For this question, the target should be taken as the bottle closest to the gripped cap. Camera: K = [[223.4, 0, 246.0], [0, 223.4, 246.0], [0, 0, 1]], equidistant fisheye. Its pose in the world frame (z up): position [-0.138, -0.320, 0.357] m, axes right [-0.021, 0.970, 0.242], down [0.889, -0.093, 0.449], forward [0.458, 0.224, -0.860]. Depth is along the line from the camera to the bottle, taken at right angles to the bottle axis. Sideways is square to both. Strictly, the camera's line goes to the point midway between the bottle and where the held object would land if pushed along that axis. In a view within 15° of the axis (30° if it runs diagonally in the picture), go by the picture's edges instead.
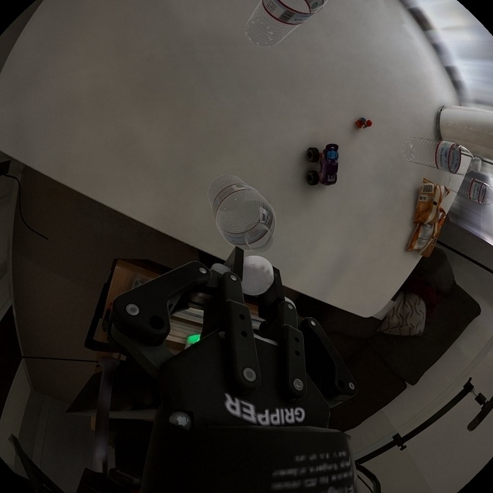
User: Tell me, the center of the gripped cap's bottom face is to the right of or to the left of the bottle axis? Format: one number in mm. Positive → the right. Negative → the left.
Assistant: -17.2
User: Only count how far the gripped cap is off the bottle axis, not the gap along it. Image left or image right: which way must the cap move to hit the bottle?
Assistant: Image right
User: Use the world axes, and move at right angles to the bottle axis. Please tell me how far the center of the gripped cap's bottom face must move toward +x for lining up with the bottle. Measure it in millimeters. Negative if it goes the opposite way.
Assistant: -8.2
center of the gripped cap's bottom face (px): (253, 271)
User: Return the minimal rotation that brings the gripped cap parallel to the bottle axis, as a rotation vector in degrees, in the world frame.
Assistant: [-15, 0, 0]
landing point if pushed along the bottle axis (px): (243, 251)
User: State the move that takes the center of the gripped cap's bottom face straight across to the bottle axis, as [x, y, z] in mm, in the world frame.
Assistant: [-8.2, 15.2, 0.0]
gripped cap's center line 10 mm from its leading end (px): (253, 279)
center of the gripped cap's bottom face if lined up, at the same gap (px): (274, 260)
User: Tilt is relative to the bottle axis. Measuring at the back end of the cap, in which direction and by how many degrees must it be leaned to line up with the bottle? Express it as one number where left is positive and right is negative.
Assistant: -13°
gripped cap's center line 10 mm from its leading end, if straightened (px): (257, 279)
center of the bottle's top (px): (261, 241)
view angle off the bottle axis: 32°
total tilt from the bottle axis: 15°
